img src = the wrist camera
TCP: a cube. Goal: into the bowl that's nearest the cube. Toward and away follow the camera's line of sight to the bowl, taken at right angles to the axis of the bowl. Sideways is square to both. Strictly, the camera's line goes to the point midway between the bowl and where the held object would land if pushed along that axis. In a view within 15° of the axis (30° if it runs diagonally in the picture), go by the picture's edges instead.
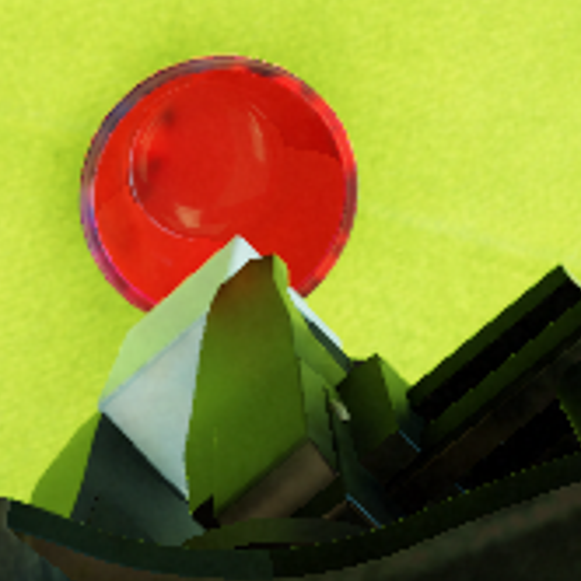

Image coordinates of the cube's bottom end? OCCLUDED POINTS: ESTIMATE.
[233, 335]
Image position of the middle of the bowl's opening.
[222, 196]
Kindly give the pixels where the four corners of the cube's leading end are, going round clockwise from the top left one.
[125, 331], [239, 231], [343, 339], [227, 436]
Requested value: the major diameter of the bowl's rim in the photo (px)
255
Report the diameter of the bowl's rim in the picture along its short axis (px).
242
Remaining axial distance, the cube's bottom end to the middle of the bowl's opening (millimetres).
16 mm
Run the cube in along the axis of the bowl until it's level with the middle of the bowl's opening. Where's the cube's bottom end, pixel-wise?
[220, 298]
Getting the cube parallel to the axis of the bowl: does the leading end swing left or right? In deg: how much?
13 degrees left
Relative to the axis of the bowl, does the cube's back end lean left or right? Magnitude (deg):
13 degrees left
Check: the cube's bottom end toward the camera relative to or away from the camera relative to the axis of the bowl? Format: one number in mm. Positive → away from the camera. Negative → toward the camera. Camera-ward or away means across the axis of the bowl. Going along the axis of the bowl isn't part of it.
16
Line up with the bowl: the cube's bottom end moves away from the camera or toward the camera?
Toward
